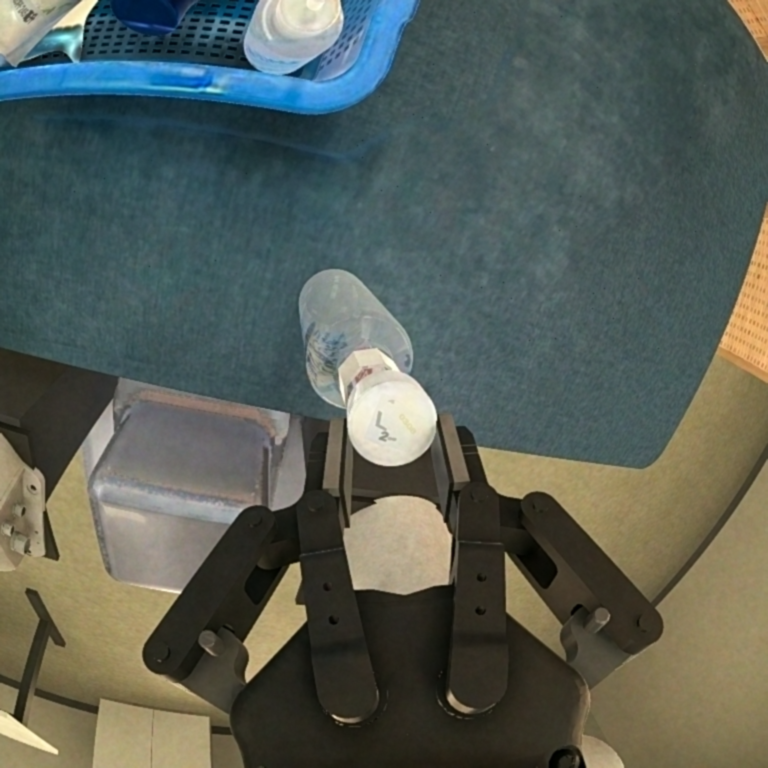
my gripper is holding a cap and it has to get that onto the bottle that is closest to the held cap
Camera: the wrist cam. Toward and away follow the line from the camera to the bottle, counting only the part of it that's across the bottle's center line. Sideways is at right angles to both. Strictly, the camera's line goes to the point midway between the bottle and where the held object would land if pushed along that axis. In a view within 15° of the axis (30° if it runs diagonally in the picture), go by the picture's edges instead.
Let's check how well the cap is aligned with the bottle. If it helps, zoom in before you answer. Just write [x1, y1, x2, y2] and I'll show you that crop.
[300, 350, 420, 470]
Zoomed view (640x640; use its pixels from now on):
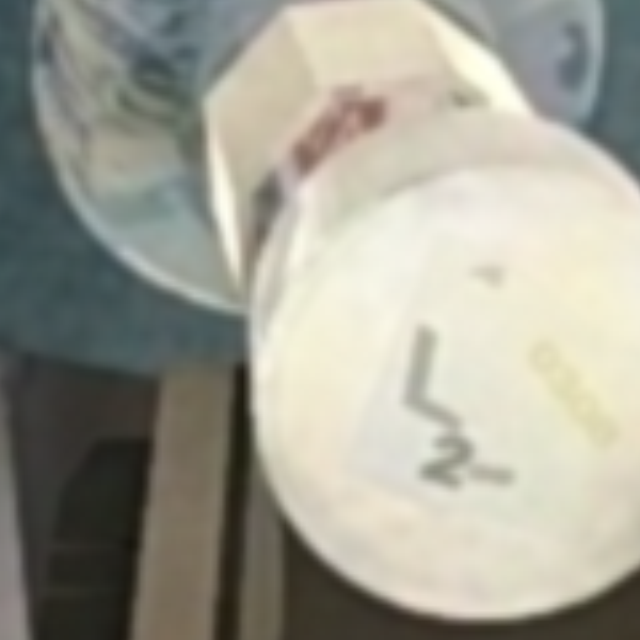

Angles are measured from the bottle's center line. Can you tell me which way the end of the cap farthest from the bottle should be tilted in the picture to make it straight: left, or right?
Right

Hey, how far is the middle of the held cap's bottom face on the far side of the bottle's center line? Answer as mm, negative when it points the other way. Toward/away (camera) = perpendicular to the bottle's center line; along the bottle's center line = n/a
4.5

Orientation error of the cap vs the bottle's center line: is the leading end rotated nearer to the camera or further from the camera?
further

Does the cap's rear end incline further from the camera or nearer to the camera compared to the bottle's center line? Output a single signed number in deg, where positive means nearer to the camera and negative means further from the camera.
14.6
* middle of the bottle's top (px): (400, 227)
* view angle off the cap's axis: 18.5 deg
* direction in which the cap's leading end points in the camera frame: [-0.10, -0.24, 0.97]
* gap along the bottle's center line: 8.2 mm
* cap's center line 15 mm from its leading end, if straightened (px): (512, 416)
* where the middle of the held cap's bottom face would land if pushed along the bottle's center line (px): (440, 262)
